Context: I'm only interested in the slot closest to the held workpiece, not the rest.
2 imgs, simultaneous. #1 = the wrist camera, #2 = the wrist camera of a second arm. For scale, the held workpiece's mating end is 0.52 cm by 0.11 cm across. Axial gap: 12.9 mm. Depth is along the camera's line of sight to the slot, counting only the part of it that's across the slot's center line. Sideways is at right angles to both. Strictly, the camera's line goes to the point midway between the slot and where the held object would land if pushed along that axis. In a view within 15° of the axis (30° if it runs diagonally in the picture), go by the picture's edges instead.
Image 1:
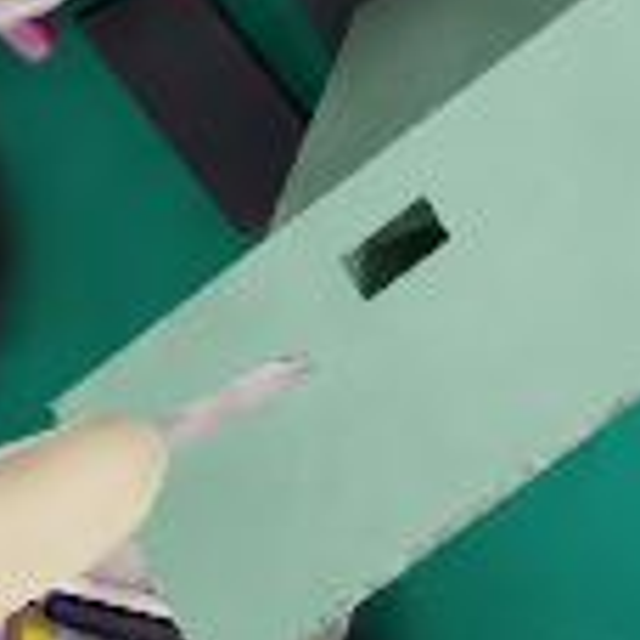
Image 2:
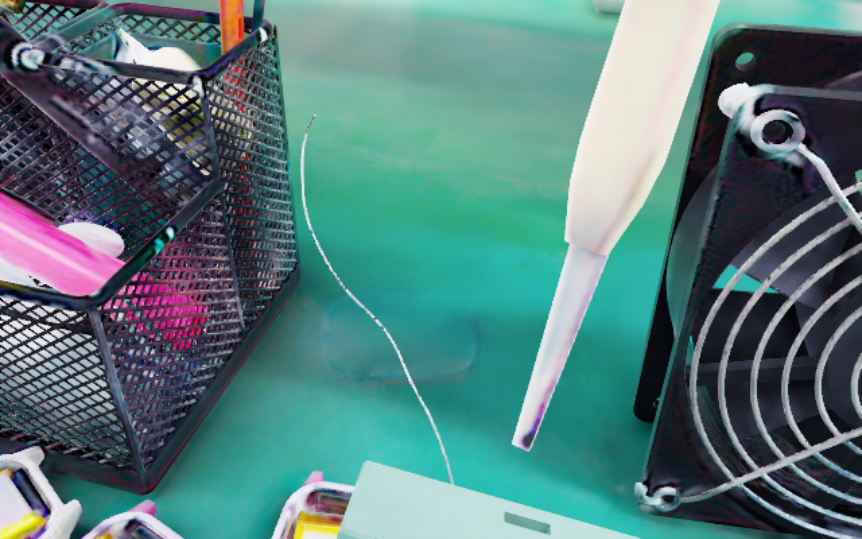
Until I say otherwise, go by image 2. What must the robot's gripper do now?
Twist the held workpiece 16° counterclockwise, as seen from its back end. Shift the held workpiece 4.3 mm right and 3.7 mm farther from the camera. Then guide it straight in.
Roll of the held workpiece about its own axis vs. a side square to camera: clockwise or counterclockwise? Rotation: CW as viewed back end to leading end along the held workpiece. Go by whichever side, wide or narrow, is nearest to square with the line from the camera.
Clockwise
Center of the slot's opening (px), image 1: x=395, y=249
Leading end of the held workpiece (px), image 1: x=297, y=364
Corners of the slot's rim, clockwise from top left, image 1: x=338, y=259, x=423, y=194, x=452, y=238, x=365, y=303
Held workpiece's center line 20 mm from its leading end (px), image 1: x=186, y=423
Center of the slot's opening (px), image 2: x=527, y=523
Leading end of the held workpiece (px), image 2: x=521, y=447
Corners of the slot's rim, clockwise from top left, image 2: x=504, y=511, x=550, y=524, x=551, y=535, x=504, y=522
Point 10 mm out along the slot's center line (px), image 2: x=546, y=464
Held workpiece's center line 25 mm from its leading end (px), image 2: x=575, y=286
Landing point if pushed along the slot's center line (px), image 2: x=496, y=524
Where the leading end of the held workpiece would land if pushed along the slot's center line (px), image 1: x=363, y=333
